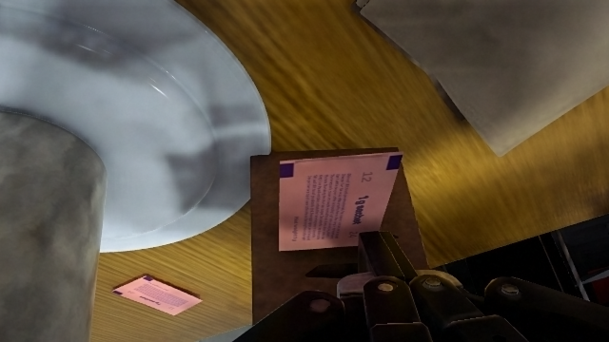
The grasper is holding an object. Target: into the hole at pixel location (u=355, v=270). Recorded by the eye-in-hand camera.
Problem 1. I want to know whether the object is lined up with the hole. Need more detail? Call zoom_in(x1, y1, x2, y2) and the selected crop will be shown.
zoom_in(210, 100, 450, 340)
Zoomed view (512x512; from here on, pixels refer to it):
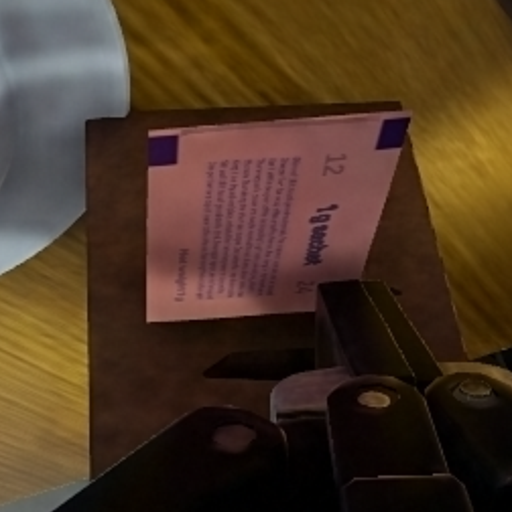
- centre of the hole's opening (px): (310, 364)
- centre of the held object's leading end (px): (249, 315)
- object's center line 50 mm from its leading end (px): (276, 166)
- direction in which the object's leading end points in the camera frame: [-0.03, 0.53, 0.85]
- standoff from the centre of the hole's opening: 10.2 mm
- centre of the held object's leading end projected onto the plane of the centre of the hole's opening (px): (245, 342)
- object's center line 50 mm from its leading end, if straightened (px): (278, 137)

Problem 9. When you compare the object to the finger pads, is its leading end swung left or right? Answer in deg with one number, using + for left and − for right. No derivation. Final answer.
1

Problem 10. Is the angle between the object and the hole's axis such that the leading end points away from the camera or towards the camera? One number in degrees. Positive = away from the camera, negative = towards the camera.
5

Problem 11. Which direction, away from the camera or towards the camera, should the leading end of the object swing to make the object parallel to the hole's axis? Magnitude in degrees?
towards, 5°

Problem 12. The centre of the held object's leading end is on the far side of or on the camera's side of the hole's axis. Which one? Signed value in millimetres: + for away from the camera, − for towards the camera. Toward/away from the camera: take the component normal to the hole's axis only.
1.1

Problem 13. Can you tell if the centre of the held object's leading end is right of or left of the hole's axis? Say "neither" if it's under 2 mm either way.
left

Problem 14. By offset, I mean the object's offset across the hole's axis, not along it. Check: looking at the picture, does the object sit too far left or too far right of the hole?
Too far left
